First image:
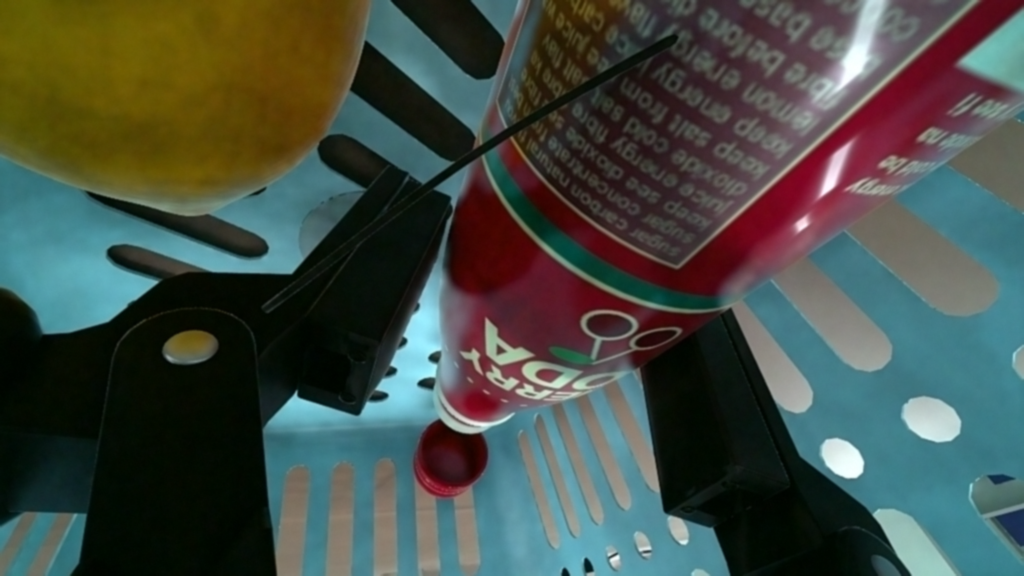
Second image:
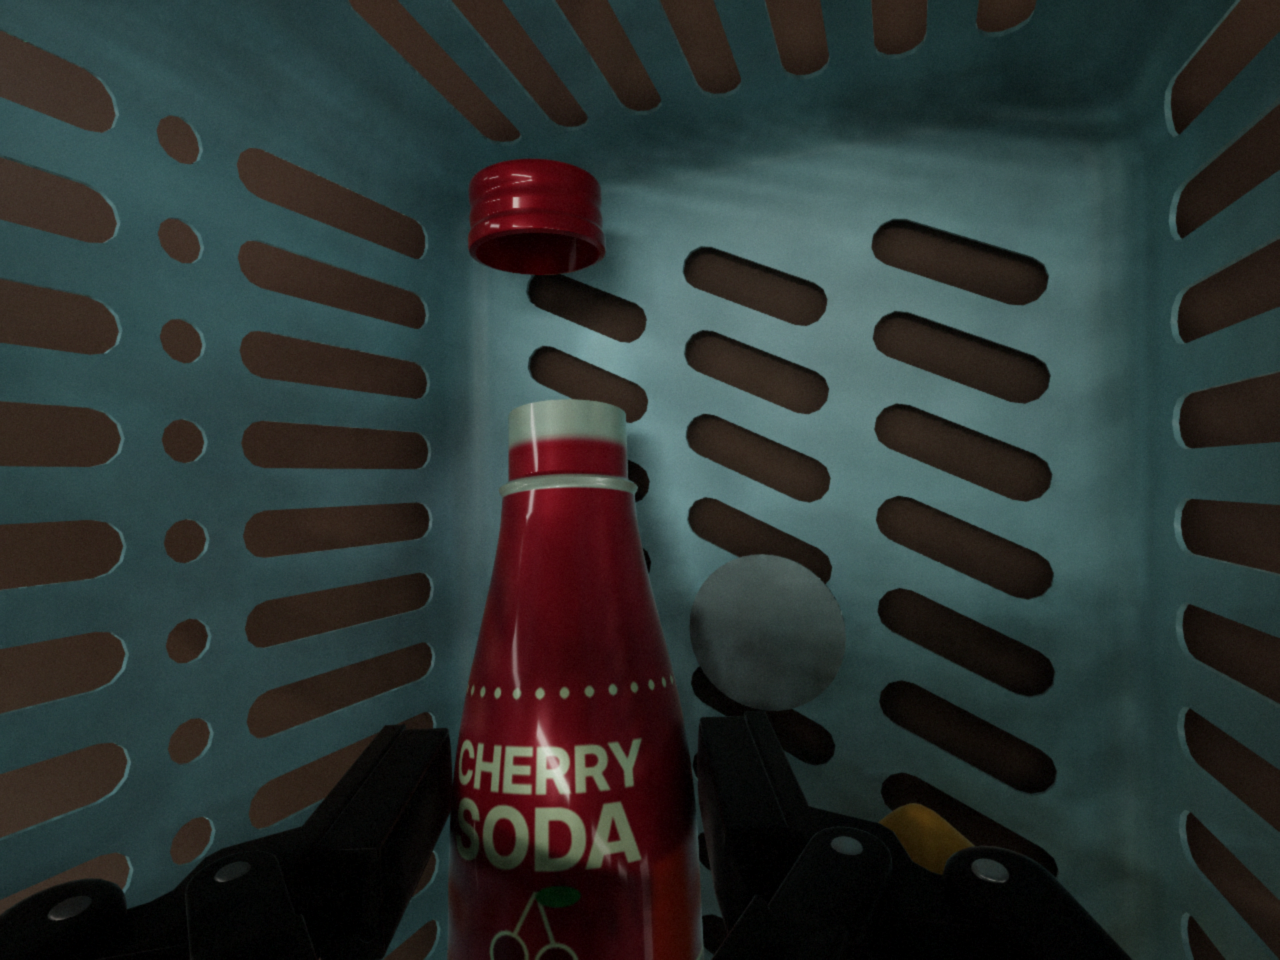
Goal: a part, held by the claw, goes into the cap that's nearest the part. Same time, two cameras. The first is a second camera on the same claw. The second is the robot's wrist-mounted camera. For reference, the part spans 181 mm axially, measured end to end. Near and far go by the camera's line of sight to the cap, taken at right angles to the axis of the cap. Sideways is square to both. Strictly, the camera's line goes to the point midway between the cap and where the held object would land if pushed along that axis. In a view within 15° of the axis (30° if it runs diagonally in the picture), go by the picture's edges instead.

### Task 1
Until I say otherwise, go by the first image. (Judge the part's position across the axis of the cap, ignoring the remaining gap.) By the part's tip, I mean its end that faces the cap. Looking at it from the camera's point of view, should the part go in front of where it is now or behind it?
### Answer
front
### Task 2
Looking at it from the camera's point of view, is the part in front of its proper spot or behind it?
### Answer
behind
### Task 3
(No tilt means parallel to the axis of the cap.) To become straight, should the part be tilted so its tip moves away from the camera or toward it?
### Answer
It should be tilted so its tip moves toward the camera.
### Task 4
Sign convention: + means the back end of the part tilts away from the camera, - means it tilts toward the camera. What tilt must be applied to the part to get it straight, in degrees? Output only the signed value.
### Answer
+10
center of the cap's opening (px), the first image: (454, 449)
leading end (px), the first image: (469, 395)
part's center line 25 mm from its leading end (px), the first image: (486, 372)
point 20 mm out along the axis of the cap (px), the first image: (466, 430)
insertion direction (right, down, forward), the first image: [-0.34, 0.66, 0.67]
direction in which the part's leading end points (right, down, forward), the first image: [-0.32, 0.53, 0.78]
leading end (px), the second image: (567, 416)
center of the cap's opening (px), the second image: (538, 255)
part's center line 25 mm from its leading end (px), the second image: (569, 517)
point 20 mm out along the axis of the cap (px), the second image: (541, 338)
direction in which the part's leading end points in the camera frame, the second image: [-0.04, -0.98, 0.18]
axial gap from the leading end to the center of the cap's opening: 38.6 mm
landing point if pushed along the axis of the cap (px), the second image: (561, 260)
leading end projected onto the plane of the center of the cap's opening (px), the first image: (446, 437)
